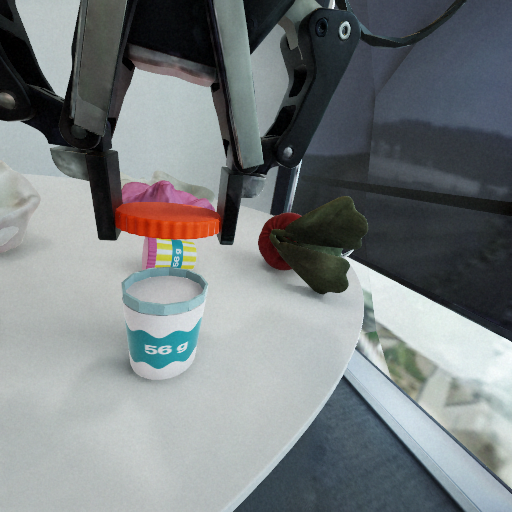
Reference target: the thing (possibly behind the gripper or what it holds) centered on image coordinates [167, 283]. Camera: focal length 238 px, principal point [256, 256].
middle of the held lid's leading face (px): [171, 225]
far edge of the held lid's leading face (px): [171, 215]
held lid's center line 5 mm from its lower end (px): [171, 216]
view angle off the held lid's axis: 76°
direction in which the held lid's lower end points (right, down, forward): [-0.13, 0.94, 0.33]
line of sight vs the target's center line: 62°
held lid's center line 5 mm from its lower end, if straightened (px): [171, 216]
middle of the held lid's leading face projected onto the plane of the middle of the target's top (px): [168, 282]
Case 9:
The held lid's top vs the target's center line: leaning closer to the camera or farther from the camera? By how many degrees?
1° farther
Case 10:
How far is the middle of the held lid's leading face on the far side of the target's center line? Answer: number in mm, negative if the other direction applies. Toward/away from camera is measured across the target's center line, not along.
+0.6
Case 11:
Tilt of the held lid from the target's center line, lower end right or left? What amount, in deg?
1° right
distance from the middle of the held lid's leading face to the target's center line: 1.1 mm
